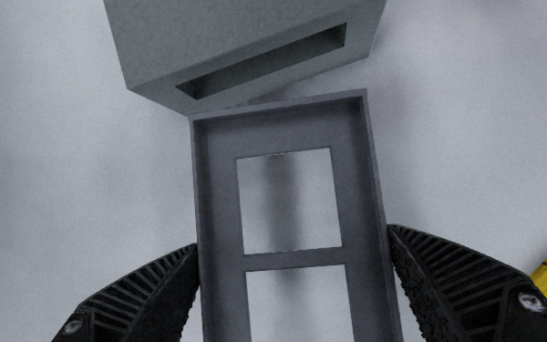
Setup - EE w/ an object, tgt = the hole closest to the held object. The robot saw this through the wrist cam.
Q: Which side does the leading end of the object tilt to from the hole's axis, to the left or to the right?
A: Right

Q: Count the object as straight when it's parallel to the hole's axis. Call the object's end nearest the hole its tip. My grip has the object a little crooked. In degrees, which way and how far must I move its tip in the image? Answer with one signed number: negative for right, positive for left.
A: 11°

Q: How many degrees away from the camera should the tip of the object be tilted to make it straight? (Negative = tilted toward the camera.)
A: -3°

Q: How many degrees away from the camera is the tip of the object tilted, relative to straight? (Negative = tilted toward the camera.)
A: 3°
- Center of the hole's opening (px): (263, 65)
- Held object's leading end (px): (277, 109)
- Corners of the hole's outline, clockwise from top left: (174, 86), (347, 21), (344, 46), (196, 100)
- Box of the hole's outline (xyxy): [174, 21, 347, 100]
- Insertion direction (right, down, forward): [-0.30, -0.95, 0.11]
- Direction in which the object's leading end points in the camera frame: [-0.10, -0.98, 0.16]
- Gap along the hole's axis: 22.7 mm
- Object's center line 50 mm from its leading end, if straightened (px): (310, 212)
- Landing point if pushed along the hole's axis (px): (263, 65)
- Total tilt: 12°
